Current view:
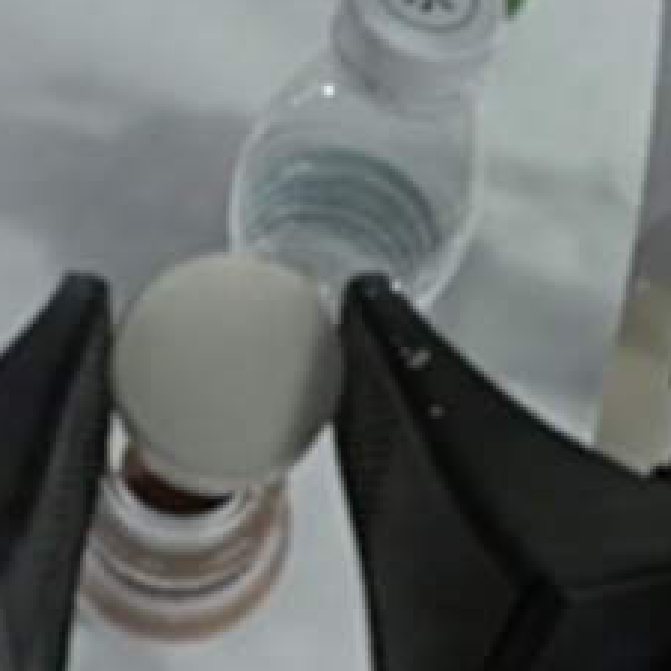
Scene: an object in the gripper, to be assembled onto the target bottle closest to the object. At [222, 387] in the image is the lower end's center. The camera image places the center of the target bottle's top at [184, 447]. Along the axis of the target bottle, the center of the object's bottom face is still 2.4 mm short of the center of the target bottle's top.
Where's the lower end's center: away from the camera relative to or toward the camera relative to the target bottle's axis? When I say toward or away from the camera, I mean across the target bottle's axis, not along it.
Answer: away

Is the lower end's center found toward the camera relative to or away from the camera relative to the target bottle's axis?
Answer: away

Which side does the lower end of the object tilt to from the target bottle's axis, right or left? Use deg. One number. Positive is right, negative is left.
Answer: 1

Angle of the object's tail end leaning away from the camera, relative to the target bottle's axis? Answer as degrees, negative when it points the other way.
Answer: -3

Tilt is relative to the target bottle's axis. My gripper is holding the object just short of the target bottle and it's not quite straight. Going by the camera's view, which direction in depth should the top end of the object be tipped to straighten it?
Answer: Away from the camera
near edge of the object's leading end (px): [203, 492]
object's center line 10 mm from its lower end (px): [225, 370]
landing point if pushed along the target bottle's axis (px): [221, 392]
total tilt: 3 deg
